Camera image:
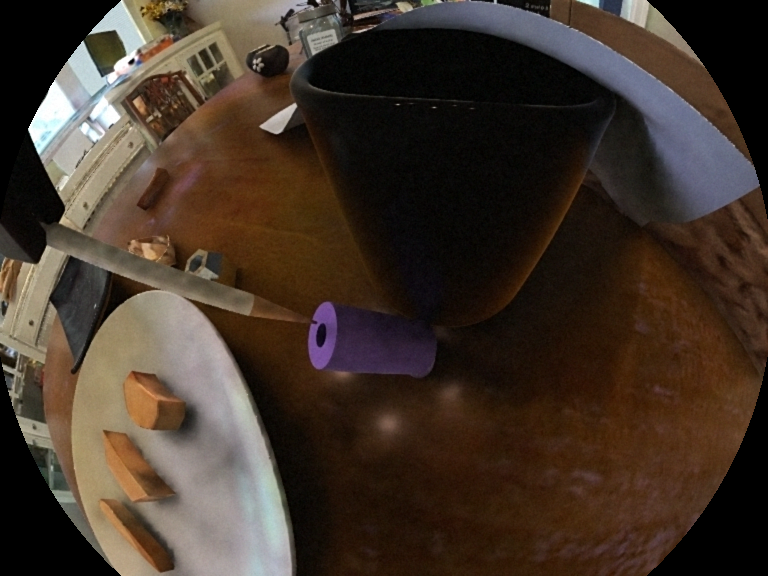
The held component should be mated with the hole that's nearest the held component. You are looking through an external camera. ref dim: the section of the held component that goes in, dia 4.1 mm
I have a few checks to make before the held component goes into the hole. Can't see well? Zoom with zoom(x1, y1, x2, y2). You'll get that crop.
zoom(210, 270, 330, 390)
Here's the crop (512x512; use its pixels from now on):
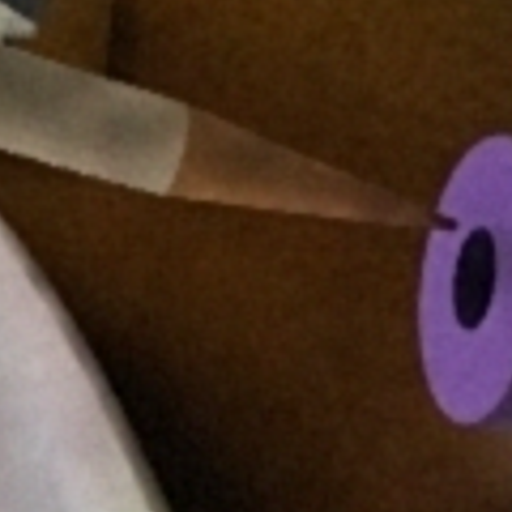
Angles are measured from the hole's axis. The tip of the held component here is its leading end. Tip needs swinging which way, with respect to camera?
Toward the camera.
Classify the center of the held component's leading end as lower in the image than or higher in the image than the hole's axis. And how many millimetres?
3 mm higher
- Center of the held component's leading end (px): (455, 226)
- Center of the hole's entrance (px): (473, 278)
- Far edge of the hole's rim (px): (454, 274)
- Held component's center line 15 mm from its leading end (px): (257, 172)
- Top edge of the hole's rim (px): (481, 226)
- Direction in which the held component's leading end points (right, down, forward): [0.71, 0.29, 0.65]
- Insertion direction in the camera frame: [0.79, 0.21, 0.57]
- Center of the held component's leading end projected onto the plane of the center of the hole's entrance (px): (479, 230)
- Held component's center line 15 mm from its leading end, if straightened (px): (246, 187)
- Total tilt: 8°
